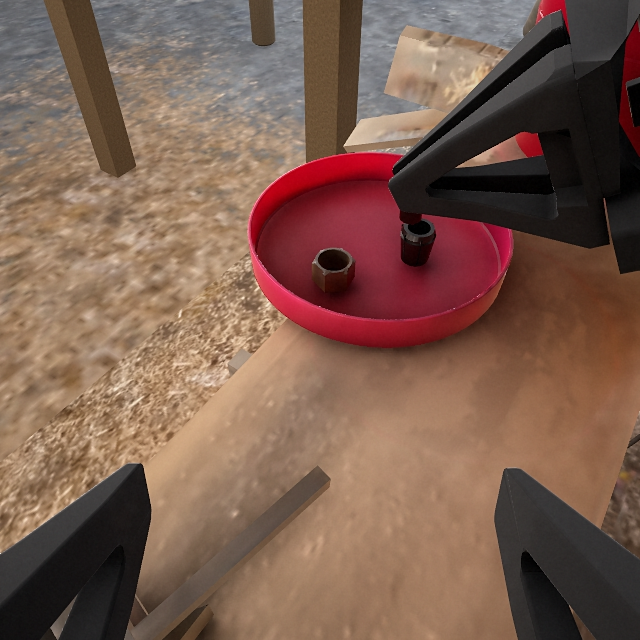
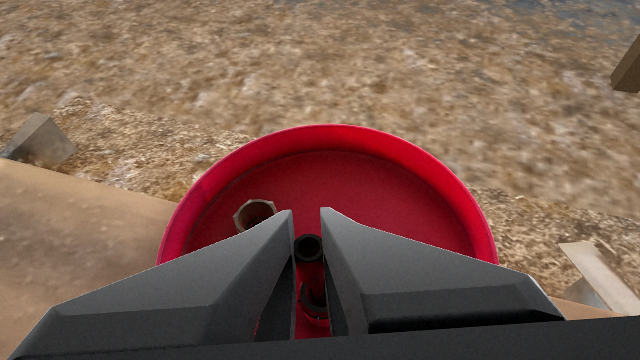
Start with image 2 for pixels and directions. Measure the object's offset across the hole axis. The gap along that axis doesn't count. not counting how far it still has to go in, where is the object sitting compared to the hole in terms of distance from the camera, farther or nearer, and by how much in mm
farther, 4.5 mm
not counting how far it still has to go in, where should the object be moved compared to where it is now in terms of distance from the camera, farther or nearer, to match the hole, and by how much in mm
nearer, 4.5 mm
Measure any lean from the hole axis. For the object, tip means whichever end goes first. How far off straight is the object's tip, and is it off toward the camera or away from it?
3°, toward the camera
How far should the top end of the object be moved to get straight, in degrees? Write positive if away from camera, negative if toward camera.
-3°
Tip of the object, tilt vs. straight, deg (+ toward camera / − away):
3°
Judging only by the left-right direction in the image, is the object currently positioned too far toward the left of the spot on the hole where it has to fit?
Yes
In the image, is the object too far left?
Yes
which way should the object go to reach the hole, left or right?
right
